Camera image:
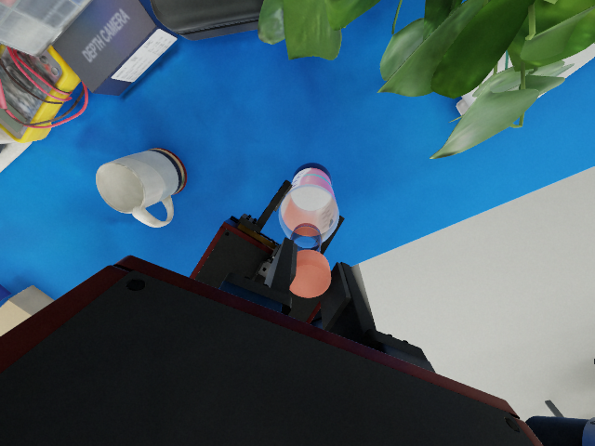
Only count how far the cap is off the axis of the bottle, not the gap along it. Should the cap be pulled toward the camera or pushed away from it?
pushed

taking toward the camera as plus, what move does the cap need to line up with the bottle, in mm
-4.9 mm

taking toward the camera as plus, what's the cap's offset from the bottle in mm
+4.9 mm

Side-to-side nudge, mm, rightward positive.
-3.1 mm
